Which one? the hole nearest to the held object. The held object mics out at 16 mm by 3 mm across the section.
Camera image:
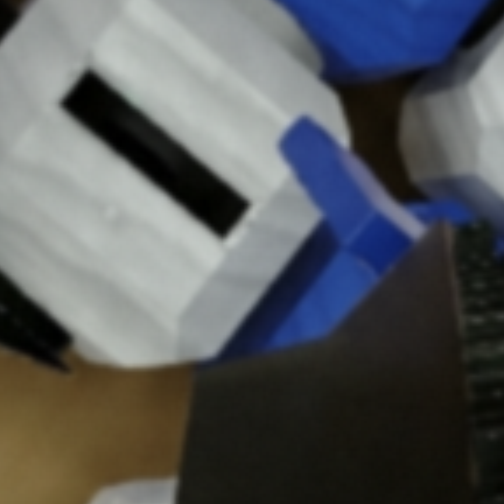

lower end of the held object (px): [366, 189]
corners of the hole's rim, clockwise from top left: [89, 66], [253, 203], [224, 241], [59, 104]
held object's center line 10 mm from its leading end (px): [403, 237]
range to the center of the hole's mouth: 18.2 cm
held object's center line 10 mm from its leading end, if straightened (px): [411, 183]
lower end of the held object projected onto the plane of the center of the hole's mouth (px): [255, 203]

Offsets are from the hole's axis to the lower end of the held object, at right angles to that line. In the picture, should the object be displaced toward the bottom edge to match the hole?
No

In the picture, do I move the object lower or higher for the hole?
Move it higher in the picture.

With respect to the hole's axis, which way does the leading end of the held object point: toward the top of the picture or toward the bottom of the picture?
up

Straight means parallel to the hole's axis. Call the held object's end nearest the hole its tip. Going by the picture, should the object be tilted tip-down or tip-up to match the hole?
tip-down

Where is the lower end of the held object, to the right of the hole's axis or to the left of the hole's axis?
right

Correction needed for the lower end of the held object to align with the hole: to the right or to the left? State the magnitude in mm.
left, 8.0 mm

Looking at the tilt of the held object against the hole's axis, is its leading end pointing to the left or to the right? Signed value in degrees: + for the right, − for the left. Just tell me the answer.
2
